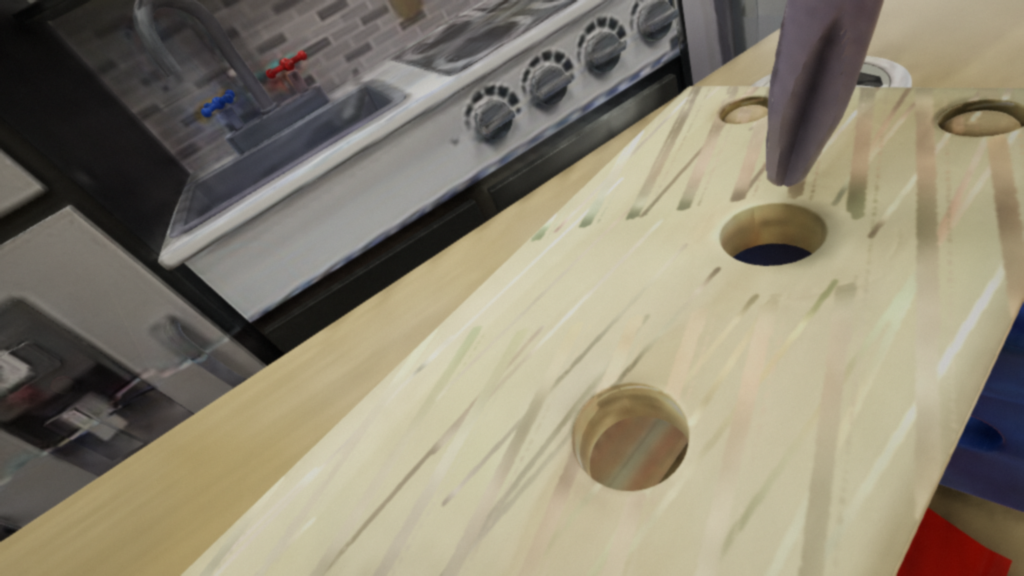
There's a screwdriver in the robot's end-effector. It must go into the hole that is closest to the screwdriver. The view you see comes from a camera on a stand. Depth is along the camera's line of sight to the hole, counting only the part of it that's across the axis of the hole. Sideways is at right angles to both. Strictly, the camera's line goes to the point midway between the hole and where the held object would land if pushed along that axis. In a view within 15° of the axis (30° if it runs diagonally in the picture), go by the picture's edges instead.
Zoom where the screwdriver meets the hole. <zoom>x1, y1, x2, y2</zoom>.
<zoom>614, 0, 1024, 410</zoom>
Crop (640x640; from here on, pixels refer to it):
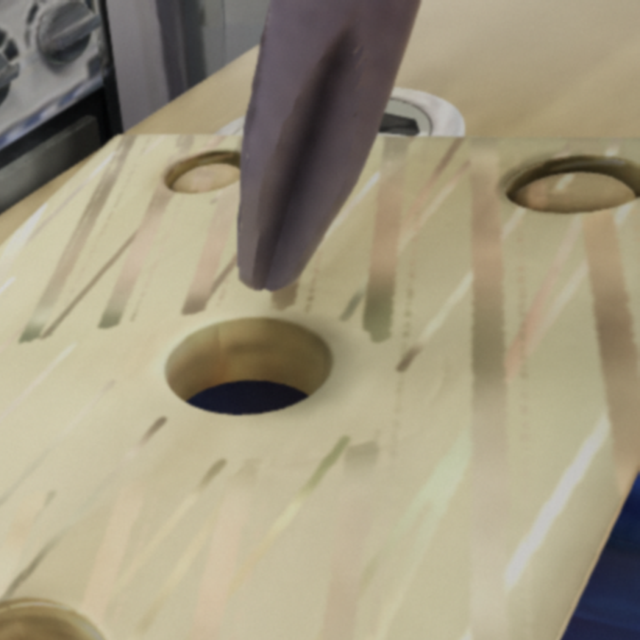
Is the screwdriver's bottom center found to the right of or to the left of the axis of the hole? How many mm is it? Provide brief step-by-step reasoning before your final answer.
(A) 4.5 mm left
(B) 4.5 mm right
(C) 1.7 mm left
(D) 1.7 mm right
Bottom at (263, 281), hole at (244, 362)
Gap along the axis ≈ 8.7 mm
Pushed straight in, it lands at (263, 352)
Its miss has a component of 19.2 px to the right
Scale that way ≈ 11.3 px/mm
Offset = 19.2 / 11.3 = 1.7 mm
Answer: D
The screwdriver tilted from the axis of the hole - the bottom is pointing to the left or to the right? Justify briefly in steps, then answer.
Bottom at (263, 281)
20 mm back along its center line: (329, 49)
If it were straight, that would be at (264, 66)
The difference has a component of 68.0 px to the right
At about 15.81 px/mm, that's 68.0 / 15.81 = 4.3 mm
Its rear end leans asin(4.3 / 20) = 12° that way, so its bottom points to the left
Answer: left
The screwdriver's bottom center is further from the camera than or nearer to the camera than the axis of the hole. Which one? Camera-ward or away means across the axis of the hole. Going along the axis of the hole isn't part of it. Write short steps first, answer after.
Bottom at (263, 281), hole at (244, 362)
Gap along the axis ≈ 8.7 mm
Pushed straight in, it lands at (263, 352)
Its miss has a component of 9.7 px further from the camera
Scale that way ≈ 6.46 px/mm
Offset = 9.7 / 6.46 = 1.5 mm
Answer: further
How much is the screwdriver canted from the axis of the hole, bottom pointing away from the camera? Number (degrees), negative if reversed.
-5
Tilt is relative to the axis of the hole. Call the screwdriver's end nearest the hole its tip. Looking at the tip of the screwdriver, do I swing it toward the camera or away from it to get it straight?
Away
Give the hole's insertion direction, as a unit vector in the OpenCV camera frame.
[0.37, 0.68, 0.64]
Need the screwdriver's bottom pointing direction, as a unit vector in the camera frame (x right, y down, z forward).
[0.14, 0.73, 0.67]
